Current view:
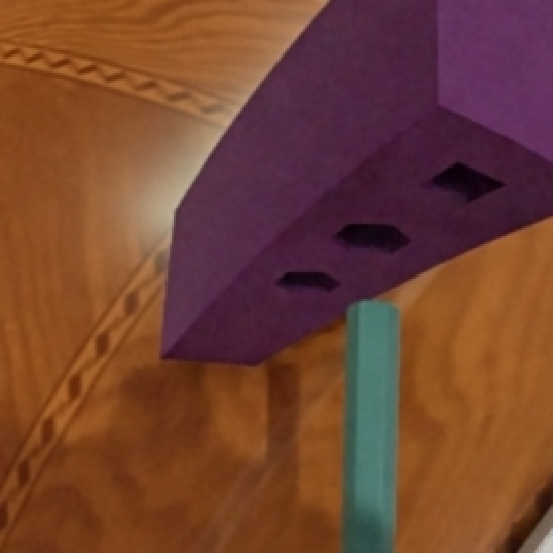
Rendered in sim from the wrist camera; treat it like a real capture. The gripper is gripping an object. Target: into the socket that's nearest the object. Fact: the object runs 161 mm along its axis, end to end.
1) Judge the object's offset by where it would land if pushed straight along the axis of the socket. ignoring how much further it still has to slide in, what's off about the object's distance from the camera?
it's too far

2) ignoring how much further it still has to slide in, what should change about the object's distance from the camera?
make it closer

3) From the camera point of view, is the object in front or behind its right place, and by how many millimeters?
Behind, 2.1 mm

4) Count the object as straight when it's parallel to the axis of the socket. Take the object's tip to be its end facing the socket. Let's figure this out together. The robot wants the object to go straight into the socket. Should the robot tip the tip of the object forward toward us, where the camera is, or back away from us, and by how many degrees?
Back away from us, 2 degrees.

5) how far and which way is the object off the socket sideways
0.8 mm right
